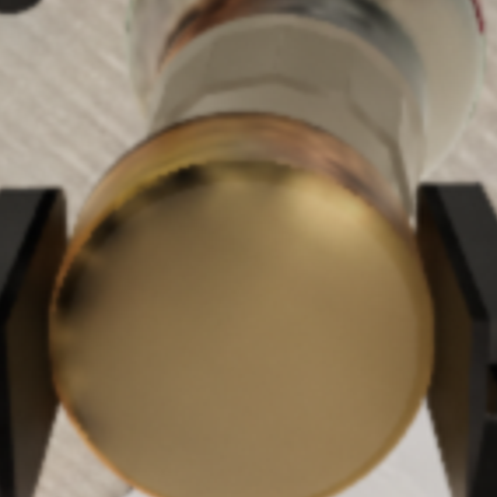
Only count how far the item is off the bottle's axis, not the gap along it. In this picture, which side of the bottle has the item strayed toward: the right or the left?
It has strayed toward the left.

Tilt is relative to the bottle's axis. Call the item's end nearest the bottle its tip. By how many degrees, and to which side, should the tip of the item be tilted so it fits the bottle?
4° to the right

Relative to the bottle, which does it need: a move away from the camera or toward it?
toward

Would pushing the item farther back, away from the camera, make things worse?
Yes

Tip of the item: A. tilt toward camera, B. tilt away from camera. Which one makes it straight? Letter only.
A

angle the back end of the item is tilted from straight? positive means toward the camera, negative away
+15°
